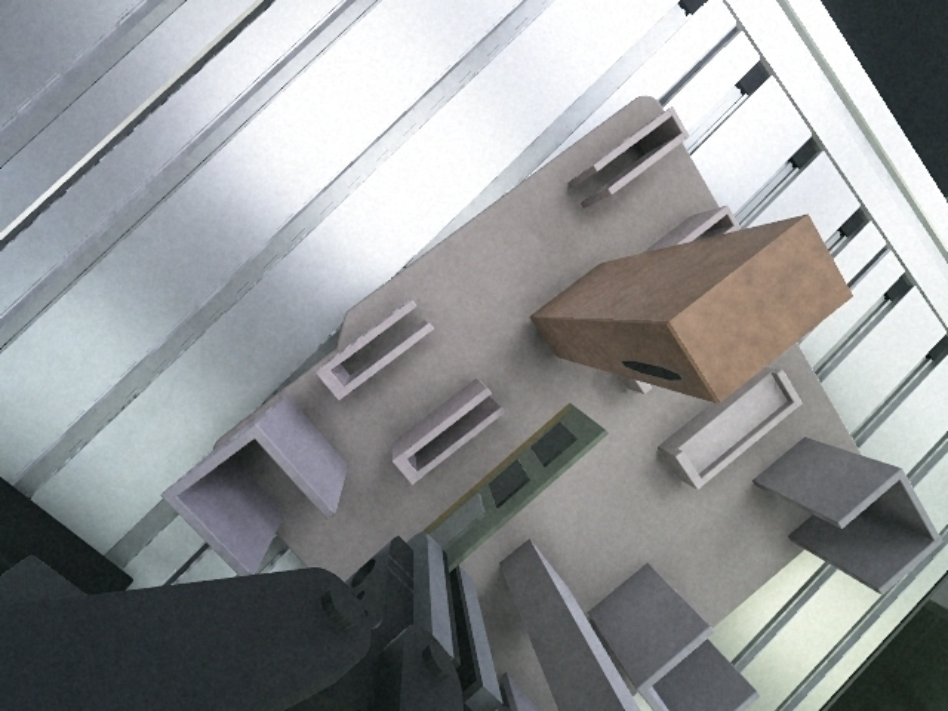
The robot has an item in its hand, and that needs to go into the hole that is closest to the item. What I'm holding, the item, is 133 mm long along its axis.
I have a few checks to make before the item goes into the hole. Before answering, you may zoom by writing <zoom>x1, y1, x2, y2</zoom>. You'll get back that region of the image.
<zoom>390, 260, 770, 640</zoom>
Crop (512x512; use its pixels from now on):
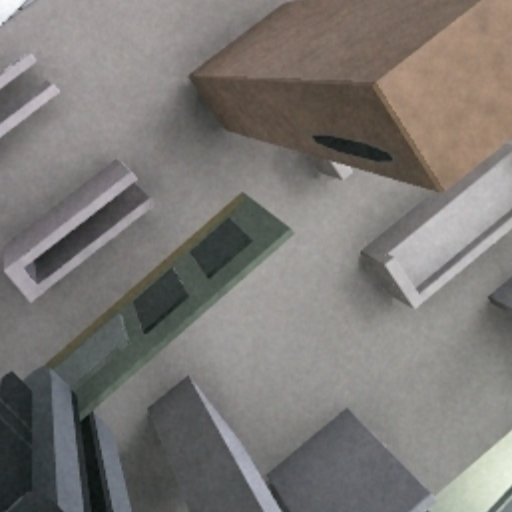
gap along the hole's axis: 17.8 mm
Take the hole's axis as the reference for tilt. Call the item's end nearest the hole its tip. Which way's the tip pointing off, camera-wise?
Toward the camera.
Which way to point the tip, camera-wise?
Away from the camera.
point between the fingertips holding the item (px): (33, 456)
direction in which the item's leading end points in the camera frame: [0.75, -0.66, -0.01]
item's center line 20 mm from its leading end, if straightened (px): (179, 278)
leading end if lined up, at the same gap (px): (269, 208)
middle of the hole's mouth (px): (348, 147)
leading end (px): (266, 210)
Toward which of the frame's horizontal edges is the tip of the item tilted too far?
Toward the top edge
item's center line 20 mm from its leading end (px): (183, 283)
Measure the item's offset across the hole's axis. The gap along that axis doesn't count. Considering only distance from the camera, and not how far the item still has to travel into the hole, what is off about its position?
It is too far from the camera
